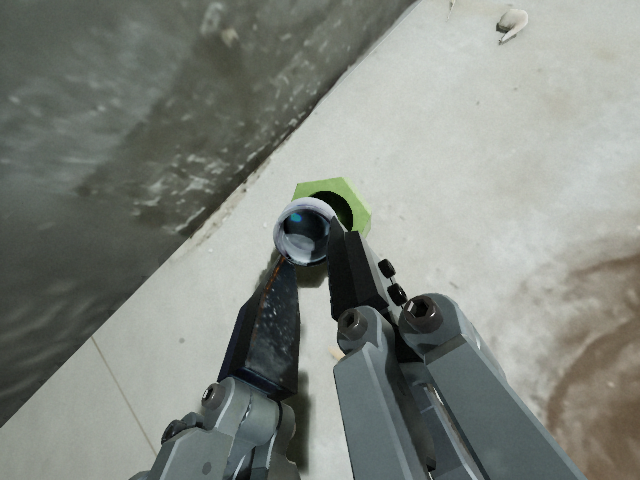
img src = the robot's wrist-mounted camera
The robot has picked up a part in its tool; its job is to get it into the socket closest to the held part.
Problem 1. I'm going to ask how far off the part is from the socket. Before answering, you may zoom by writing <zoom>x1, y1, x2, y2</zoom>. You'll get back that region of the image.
<zoom>250, 160, 380, 290</zoom>
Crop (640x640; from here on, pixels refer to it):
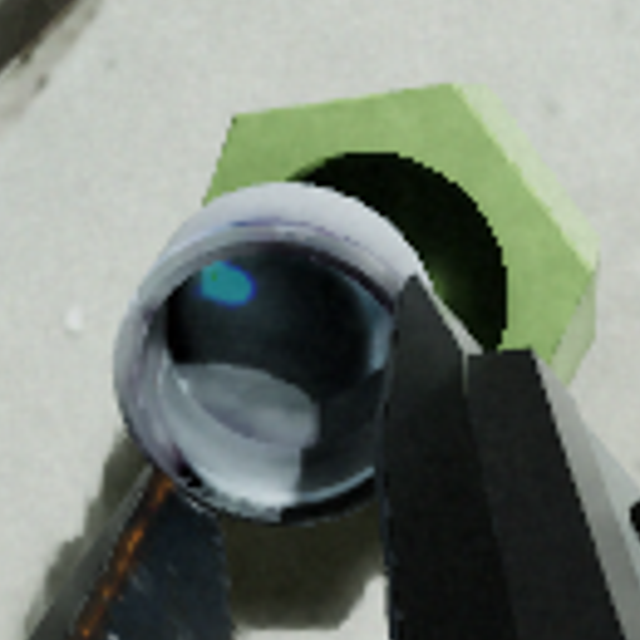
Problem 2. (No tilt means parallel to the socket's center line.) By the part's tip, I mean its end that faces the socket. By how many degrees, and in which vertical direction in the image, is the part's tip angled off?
11° up
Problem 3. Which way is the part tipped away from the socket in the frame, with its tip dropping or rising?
rising
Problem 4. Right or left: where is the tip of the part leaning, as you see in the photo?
left
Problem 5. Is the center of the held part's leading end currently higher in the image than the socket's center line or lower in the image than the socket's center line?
Lower
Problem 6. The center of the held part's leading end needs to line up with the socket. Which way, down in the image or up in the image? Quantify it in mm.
Up, 1.3 mm
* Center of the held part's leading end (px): [291, 324]
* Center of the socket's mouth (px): [367, 295]
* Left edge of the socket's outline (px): [232, 289]
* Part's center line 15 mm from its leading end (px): [272, 386]
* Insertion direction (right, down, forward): [0.23, -0.25, 0.94]
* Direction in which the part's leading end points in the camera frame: [0.07, -0.43, 0.90]
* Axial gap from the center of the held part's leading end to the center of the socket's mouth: 10.8 mm
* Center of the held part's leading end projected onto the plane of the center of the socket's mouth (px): [317, 305]
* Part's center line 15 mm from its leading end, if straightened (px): [246, 356]
